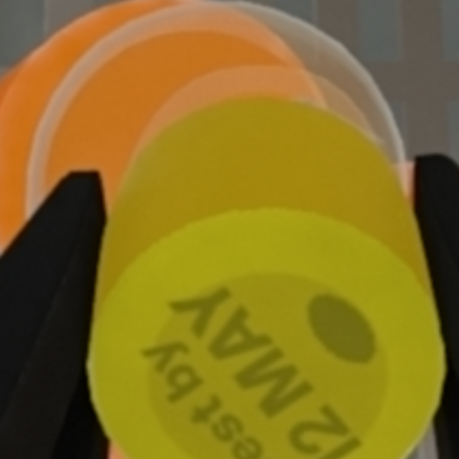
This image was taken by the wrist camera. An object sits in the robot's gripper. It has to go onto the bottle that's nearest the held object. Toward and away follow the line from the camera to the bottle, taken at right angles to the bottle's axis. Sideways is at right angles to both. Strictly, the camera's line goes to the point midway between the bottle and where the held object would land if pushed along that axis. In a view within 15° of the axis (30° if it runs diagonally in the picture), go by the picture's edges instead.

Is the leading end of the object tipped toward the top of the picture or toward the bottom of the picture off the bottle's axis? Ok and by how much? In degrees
up, 29.7 degrees

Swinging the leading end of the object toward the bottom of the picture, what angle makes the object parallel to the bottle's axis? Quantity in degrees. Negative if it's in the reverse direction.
29.7

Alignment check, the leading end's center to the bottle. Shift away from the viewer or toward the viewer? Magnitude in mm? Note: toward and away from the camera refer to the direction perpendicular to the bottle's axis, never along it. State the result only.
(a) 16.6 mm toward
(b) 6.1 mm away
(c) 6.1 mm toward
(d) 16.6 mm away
b

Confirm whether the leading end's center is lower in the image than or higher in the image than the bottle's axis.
lower

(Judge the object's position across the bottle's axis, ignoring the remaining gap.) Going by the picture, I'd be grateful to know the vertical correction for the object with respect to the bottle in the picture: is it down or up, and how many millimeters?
Up, 2.7 mm
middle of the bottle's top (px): (302, 219)
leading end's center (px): (260, 235)
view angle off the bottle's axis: 17.6 degrees
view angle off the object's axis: 33.1 degrees
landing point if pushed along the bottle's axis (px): (238, 225)
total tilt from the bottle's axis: 29.8 degrees
